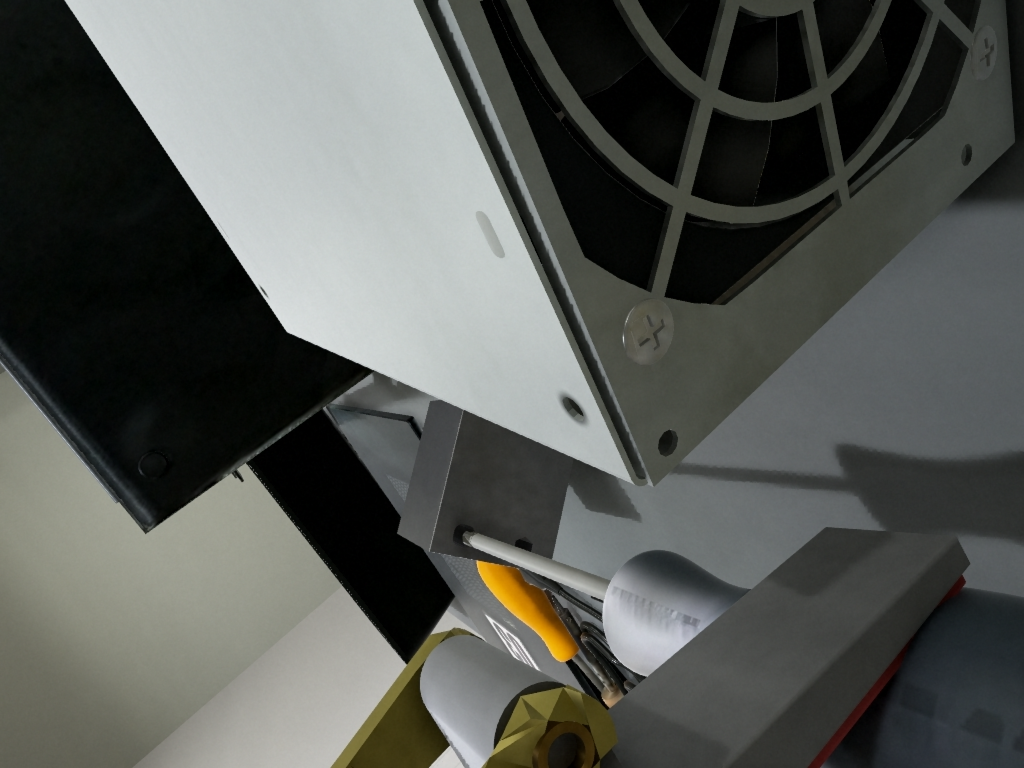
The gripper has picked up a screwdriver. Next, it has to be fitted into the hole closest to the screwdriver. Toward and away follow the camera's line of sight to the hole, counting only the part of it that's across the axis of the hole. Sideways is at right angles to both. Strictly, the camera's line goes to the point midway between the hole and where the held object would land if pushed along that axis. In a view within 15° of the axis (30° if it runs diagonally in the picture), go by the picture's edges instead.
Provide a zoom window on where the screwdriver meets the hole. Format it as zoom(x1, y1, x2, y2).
zoom(420, 470, 520, 570)
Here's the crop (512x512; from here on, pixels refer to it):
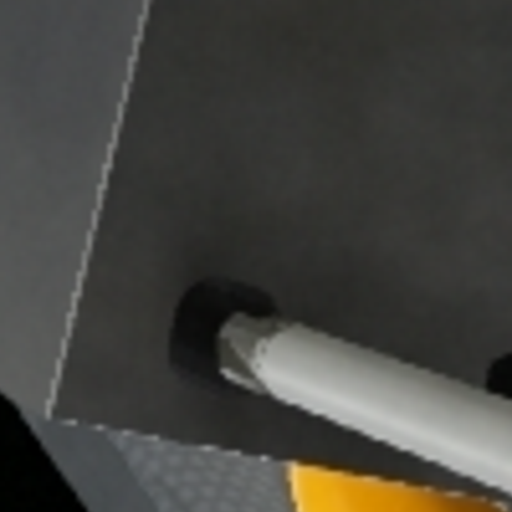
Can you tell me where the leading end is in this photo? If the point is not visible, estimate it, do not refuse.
[228, 337]
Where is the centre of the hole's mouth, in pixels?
[224, 337]
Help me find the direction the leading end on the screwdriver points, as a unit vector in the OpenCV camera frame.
[-0.42, 0.06, 0.91]
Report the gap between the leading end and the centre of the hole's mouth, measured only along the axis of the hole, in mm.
1 mm
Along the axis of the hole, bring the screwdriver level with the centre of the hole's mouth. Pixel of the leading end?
[223, 335]
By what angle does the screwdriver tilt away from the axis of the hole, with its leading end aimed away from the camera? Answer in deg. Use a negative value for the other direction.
-1
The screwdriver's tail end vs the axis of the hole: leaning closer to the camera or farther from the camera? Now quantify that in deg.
farther, 1°
